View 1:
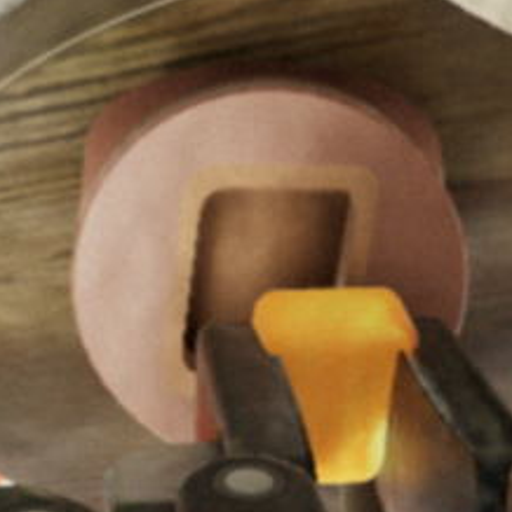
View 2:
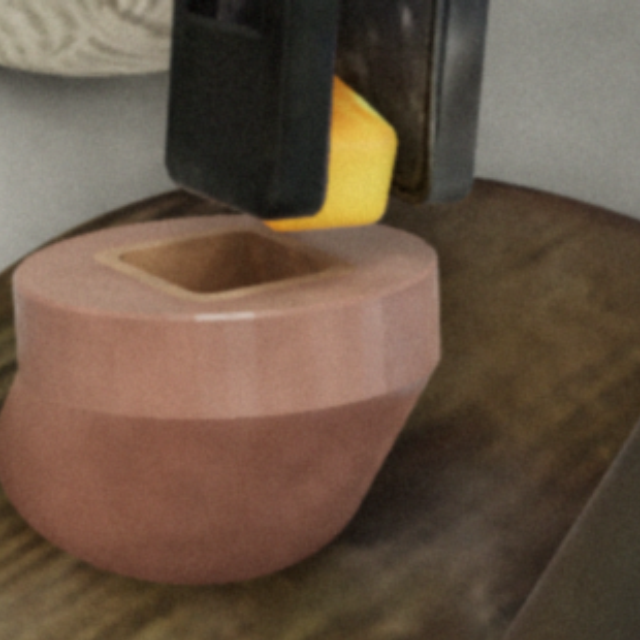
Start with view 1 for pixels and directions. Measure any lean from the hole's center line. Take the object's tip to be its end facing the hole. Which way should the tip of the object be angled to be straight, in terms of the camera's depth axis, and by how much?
Away from the camera, 18.4°
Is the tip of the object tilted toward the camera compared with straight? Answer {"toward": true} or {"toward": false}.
{"toward": true}
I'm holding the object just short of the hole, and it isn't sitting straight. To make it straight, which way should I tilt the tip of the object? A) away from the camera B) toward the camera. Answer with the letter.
A
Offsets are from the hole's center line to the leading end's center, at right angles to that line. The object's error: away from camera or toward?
Away from the camera.
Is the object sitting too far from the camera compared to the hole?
Yes
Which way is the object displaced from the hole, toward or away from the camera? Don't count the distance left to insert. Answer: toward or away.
away
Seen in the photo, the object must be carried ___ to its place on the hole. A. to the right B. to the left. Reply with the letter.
B
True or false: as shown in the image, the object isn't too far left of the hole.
True
